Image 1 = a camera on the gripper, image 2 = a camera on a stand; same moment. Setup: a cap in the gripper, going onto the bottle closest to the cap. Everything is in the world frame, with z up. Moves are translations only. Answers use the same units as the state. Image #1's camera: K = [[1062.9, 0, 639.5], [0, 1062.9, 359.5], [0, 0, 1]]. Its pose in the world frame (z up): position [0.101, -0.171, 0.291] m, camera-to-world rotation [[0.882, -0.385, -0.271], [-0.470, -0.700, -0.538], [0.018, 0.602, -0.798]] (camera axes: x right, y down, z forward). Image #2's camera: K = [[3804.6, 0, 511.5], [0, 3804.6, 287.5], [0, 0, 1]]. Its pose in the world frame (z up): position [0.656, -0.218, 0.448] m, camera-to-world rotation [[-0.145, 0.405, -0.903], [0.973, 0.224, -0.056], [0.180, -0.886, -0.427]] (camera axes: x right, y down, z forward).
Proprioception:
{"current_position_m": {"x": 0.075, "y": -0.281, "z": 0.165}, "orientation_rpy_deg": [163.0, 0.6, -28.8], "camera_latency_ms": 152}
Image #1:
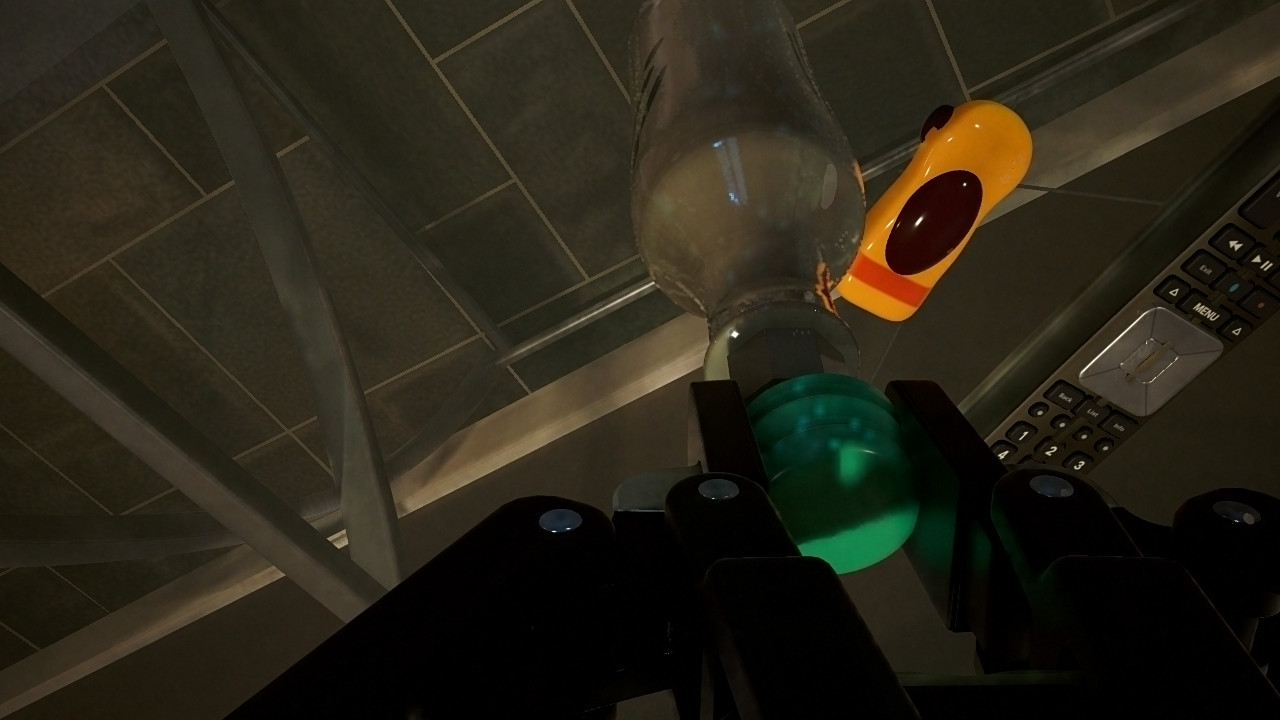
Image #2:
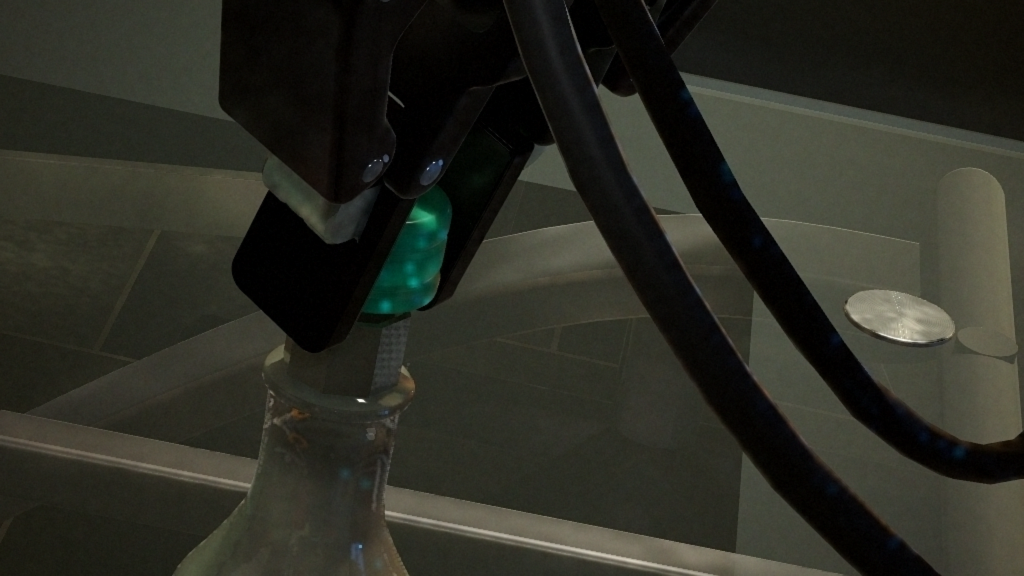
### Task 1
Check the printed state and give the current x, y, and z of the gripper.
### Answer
{"x": 0.075, "y": -0.281, "z": 0.165}
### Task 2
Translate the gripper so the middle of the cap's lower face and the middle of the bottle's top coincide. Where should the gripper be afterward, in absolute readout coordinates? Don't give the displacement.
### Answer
{"x": 0.072, "y": -0.282, "z": 0.159}
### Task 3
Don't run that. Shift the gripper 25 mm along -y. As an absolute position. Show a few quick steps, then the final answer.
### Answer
Now at {"x": 0.075, "y": -0.281, "z": 0.165}
Move by {"x": 0.000, "y": -0.025, "z": 0.000}
x: 0.075 + 0.000 = 0.075
y: -0.281 - 0.025 = -0.306
z: 0.165 + 0.000 = 0.165
=> {"x": 0.075, "y": -0.306, "z": 0.165}
